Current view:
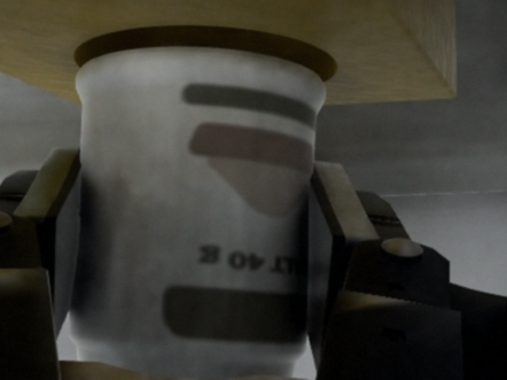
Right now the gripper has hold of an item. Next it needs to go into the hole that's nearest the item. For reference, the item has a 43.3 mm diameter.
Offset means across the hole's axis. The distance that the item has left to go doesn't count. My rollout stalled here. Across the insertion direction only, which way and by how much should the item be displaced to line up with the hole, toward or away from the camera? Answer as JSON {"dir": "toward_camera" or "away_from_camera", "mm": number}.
{"dir": "toward_camera", "mm": 2}

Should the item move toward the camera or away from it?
toward

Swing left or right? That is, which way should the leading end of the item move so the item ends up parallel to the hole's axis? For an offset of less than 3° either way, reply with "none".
none
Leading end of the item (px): (199, 82)
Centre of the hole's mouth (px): (204, 66)
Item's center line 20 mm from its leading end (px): (194, 195)
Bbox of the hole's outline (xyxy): [74, 25, 337, 97]
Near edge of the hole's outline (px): (206, 25)
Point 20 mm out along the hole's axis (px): (198, 181)
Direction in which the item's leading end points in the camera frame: [0.06, -0.97, 0.23]
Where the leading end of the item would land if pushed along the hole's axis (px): (200, 70)
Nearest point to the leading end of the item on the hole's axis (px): (203, 79)
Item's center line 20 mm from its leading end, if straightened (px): (194, 195)
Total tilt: 0°
